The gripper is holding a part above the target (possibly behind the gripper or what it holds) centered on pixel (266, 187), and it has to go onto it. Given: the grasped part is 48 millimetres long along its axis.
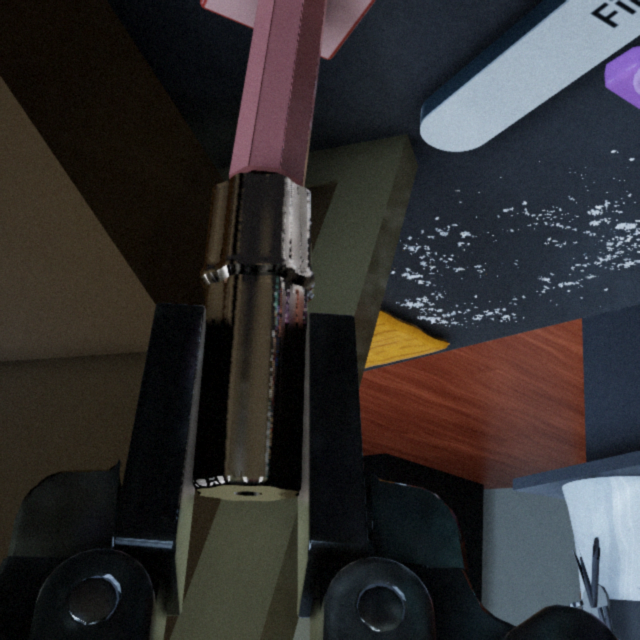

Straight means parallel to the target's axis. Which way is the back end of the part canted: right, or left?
It's canted right.
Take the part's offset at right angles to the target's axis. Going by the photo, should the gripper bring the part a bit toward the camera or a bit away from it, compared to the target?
A bit away from the camera, 4 mm.
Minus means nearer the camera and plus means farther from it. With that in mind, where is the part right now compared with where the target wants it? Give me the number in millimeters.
-4 mm
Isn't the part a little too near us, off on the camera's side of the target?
Yes
